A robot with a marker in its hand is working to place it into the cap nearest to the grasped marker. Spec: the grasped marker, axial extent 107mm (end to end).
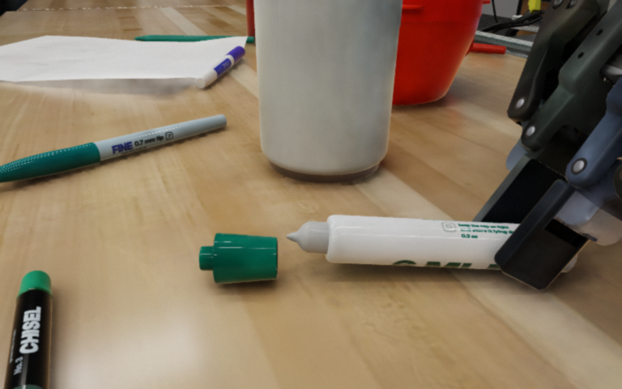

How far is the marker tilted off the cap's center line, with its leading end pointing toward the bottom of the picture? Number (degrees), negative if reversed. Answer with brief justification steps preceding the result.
Leading end at (286, 236)
50 mm back along its center line: (419, 242)
If it were straight, that would be at (421, 235)
The difference has a component of 6.5 px toward the bottom of the picture
At about 2.7 px/mm, that's 6.5 / 2.7 = 2.4 mm
Its rear end leans asin(2.4 / 50) = 3° that way, so its leading end points toward the top of the picture
Final answer: -3
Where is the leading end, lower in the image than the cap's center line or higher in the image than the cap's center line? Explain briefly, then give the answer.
Leading end at (286, 236), cap at (277, 257)
Gap along the axis ≈ 3.4 mm
Pushed straight in, it lands at (277, 236)
Its miss has a component of 21.5 px toward the top of the picture
Scale that way ≈ 2.77 px/mm
Offset = 21.5 / 2.77 = 7.8 mm
Final answer: higher
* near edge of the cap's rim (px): (276, 258)
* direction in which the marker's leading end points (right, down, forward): [-1.00, -0.05, -0.08]
